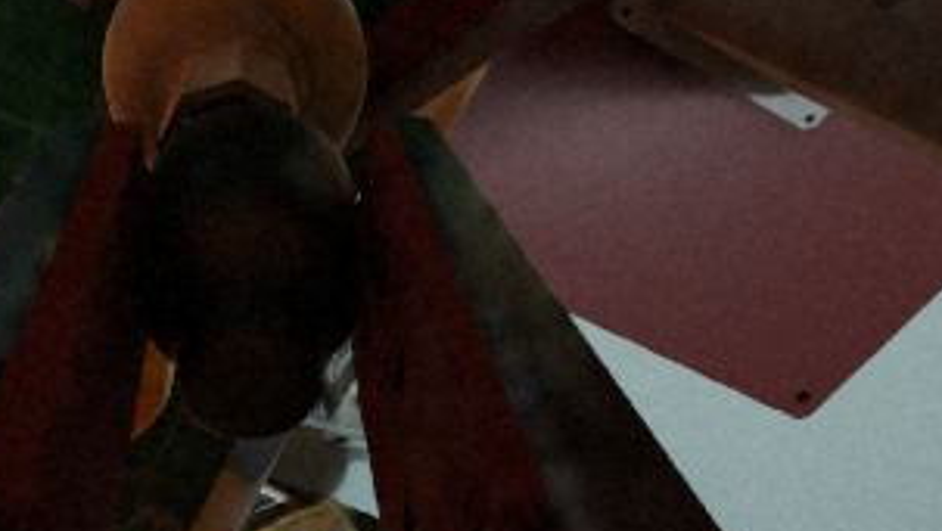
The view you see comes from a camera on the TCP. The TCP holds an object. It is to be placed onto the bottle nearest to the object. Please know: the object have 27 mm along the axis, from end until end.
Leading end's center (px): (249, 196)
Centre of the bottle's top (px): (232, 151)
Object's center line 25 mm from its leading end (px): (248, 372)
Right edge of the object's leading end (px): (350, 199)
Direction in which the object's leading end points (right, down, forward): [0.00, -0.56, 0.83]
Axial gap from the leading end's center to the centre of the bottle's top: 4.9 mm
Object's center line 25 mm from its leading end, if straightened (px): (249, 345)
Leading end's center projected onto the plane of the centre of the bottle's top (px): (249, 176)
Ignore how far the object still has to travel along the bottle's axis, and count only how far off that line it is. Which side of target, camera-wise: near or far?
Far.
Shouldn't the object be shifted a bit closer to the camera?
Yes
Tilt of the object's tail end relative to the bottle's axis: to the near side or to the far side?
Far side
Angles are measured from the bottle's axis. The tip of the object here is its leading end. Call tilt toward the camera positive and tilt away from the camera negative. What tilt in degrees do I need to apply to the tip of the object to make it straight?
-6°
